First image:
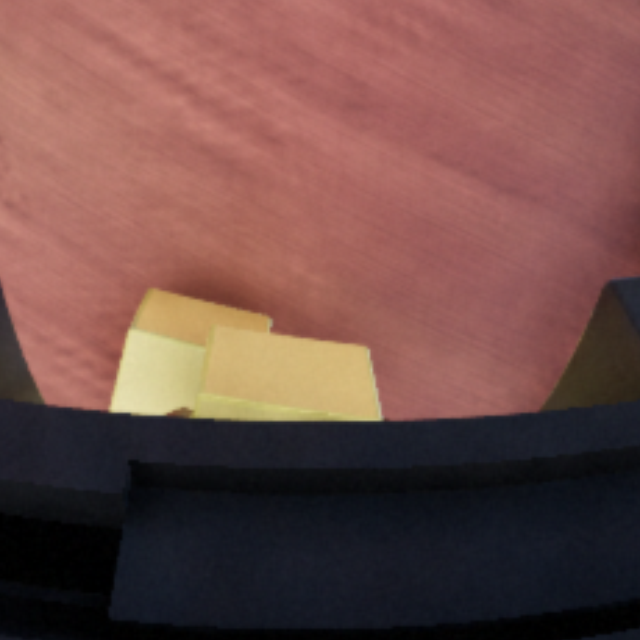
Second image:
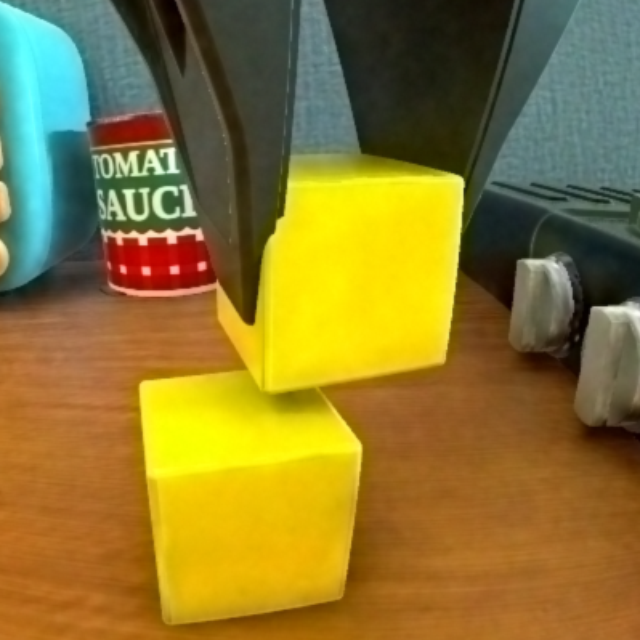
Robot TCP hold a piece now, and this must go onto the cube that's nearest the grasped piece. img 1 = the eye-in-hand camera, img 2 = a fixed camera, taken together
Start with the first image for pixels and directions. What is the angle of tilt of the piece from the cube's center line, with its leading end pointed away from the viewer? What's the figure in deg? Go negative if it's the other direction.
-4.5
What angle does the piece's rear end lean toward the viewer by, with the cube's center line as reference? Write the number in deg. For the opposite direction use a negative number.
-4.5
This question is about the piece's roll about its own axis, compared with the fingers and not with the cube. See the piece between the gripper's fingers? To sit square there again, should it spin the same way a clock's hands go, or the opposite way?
It should spin the opposite way to a clock's hands, by 8.1°.
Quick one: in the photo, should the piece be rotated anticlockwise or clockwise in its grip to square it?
It should be rotated anticlockwise in its grip.
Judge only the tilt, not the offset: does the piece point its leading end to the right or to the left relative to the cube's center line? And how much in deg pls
0.0°
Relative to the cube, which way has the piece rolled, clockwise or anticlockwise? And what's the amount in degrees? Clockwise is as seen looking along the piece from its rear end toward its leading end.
3.7° anticlockwise
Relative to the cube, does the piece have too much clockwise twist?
No.
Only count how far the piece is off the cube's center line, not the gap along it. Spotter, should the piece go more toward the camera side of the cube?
No
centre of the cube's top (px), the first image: (183, 408)
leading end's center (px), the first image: (276, 397)
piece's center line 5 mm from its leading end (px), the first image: (276, 409)
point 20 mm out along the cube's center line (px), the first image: (172, 452)
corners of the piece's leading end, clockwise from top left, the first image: (208, 321), (369, 344), (340, 465), (187, 443)
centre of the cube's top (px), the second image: (237, 408)
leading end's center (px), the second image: (324, 342)
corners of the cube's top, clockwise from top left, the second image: (136, 379), (300, 361), (367, 444), (145, 475)
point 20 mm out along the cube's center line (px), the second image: (232, 277)
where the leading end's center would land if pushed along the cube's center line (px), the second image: (323, 371)
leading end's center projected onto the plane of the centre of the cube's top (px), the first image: (276, 387)
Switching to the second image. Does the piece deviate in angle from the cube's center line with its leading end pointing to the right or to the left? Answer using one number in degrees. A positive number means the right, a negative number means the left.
-1.8
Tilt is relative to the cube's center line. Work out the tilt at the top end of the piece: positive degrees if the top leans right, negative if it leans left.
+1.8°
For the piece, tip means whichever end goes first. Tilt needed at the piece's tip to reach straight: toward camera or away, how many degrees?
Toward, 4.1°
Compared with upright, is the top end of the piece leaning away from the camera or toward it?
toward
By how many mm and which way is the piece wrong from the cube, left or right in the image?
13.6 mm right
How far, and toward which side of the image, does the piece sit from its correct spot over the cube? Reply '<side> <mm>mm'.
right 13.6mm
